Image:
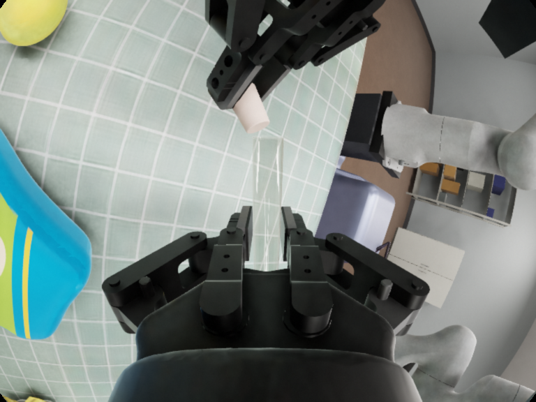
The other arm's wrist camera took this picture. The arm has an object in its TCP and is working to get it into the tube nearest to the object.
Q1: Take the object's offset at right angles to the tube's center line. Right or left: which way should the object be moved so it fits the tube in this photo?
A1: right
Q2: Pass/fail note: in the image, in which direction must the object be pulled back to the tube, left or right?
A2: Right
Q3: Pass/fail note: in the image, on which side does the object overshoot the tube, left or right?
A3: Left
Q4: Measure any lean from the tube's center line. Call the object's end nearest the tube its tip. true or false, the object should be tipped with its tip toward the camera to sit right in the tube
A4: false
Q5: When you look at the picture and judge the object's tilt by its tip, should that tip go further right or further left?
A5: The tip should go further left.
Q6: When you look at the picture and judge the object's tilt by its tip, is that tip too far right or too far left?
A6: The tip is too far right.
